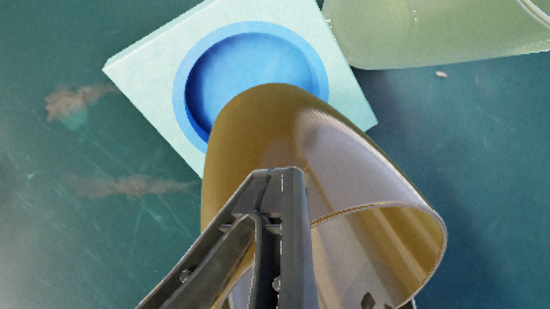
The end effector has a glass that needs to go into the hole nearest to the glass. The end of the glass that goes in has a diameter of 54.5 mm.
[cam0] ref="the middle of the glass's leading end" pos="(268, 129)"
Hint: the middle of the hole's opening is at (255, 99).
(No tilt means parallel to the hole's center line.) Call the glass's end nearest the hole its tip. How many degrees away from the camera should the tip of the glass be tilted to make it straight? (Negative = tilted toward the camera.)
13°
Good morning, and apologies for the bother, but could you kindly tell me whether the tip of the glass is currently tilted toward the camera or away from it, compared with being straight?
Toward
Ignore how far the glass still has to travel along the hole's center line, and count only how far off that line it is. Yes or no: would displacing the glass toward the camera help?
Yes
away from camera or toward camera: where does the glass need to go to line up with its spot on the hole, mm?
toward camera, 10.9 mm
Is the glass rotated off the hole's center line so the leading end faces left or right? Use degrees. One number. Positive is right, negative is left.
-1
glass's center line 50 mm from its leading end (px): (306, 216)
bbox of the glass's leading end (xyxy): [210, 81, 320, 171]
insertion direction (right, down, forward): [-0.31, -0.42, 0.85]
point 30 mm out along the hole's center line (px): (267, 128)
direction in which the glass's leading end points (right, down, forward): [-0.38, -0.59, 0.71]
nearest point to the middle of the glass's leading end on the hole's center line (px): (258, 107)
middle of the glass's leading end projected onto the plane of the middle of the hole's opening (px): (264, 119)
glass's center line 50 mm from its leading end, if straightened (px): (294, 194)
